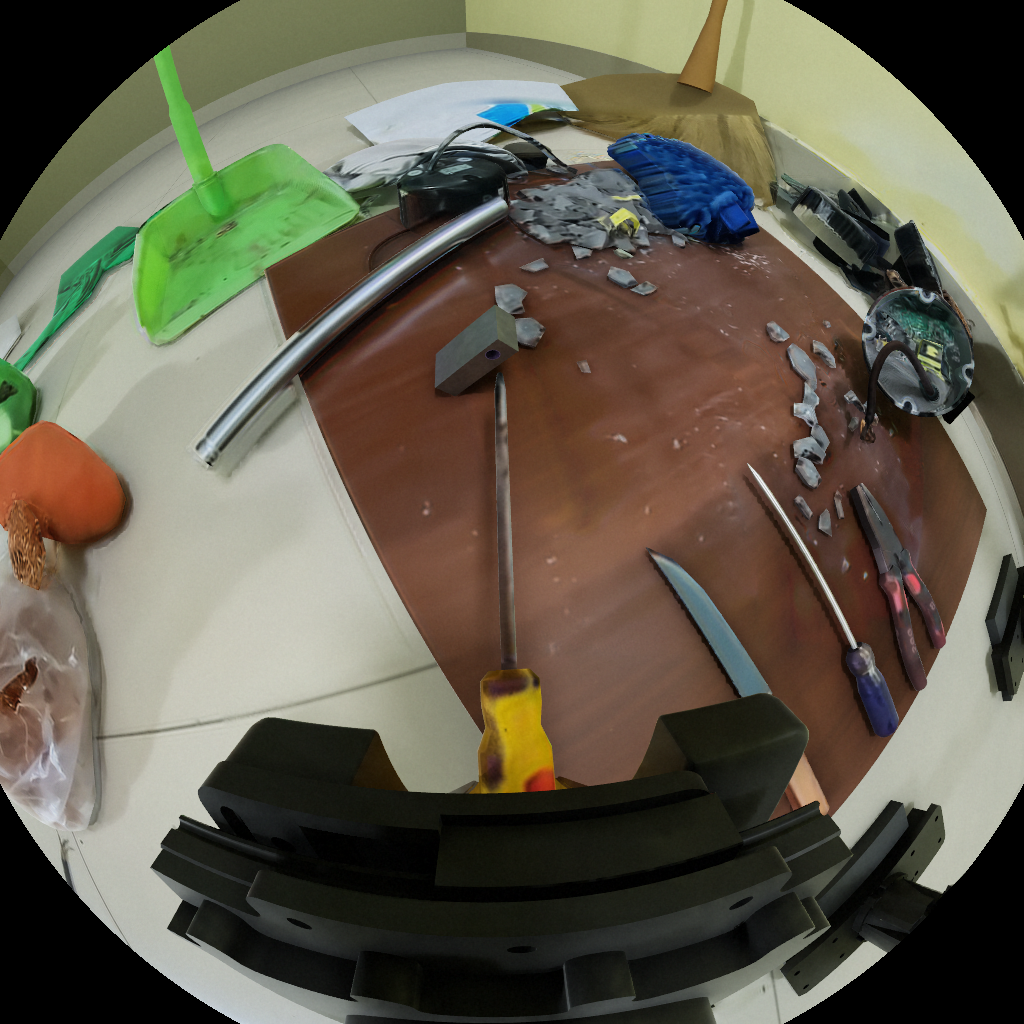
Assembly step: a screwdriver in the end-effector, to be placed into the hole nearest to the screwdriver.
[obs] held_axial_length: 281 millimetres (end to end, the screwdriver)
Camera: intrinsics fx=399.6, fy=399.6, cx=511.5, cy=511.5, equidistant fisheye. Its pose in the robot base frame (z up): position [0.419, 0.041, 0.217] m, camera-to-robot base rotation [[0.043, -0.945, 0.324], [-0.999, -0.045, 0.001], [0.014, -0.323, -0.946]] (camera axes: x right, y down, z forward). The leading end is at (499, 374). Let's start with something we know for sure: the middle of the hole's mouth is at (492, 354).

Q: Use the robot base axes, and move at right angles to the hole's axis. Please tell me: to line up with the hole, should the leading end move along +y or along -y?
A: +y
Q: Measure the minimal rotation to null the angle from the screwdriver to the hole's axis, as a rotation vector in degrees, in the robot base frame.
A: [1, -5, 1]
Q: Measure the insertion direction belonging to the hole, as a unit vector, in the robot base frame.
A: [0.99, 0.12, 0.00]
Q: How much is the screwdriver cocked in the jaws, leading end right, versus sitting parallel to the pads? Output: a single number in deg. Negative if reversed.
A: -1
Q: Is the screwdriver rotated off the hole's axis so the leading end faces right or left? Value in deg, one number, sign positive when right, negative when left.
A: +1
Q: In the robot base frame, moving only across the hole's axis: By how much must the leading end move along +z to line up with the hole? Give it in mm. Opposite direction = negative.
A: -3
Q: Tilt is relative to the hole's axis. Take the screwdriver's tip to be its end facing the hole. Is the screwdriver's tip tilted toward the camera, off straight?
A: No.
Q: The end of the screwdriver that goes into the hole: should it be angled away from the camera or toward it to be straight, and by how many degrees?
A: Toward the camera, 5°
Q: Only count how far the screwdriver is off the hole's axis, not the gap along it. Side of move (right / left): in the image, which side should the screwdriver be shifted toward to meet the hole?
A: Left
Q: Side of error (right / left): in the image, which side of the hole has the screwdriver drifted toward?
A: Right
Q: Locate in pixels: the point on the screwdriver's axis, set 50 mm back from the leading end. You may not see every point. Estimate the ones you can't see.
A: (504, 449)
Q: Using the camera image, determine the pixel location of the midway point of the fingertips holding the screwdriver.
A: (514, 787)
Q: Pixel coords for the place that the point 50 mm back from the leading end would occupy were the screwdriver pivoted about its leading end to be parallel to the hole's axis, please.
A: (506, 454)
